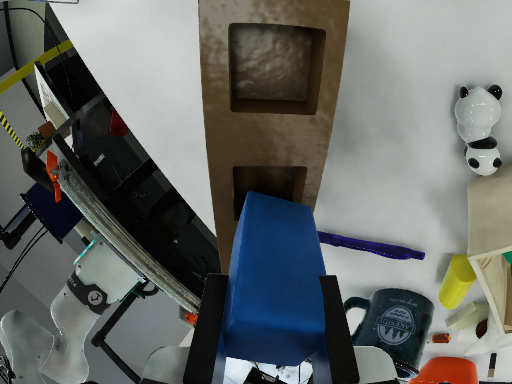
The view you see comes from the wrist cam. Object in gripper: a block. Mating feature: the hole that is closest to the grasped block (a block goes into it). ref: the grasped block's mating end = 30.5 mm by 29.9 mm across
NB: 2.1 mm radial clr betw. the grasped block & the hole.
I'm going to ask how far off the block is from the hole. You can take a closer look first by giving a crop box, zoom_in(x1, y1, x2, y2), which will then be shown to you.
zoom_in(130, 84, 430, 384)
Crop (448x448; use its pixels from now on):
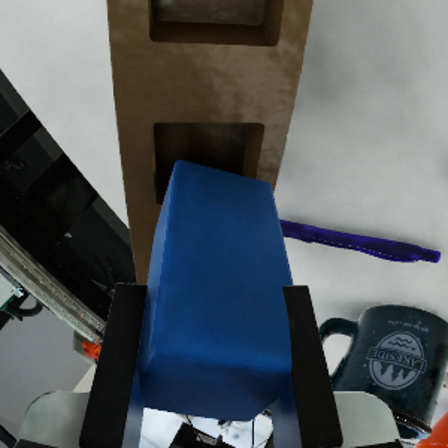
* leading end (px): [210, 209]
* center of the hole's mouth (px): [206, 167]
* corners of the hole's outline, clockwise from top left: [150, 122], [265, 122], [250, 203], [154, 206]
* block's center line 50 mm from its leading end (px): [212, 354]
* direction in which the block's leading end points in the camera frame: [0.04, -0.52, 0.85]
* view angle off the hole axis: 40.8°
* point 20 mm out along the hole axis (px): [212, 213]
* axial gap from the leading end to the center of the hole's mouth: 11.6 mm
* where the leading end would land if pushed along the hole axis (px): [207, 184]
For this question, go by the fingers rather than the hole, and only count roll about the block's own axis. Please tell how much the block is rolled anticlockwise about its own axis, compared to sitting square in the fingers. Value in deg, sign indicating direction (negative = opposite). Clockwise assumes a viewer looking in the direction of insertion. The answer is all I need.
-14.7
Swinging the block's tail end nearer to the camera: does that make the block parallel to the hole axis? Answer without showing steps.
no
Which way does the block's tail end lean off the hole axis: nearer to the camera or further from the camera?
nearer
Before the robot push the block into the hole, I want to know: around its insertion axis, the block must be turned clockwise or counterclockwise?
Counterclockwise
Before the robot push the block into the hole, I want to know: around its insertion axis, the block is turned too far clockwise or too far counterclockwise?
Too far clockwise
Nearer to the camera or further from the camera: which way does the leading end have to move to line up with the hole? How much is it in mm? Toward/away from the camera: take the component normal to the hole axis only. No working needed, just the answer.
nearer, 7.5 mm
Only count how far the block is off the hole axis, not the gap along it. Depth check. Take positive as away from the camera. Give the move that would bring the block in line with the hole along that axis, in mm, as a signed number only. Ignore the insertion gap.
-7.5
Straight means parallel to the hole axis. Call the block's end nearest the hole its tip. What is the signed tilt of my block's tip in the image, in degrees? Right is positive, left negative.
4.2°
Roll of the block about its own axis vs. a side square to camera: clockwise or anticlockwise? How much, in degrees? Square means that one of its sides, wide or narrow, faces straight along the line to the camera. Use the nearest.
clockwise, 18.4°
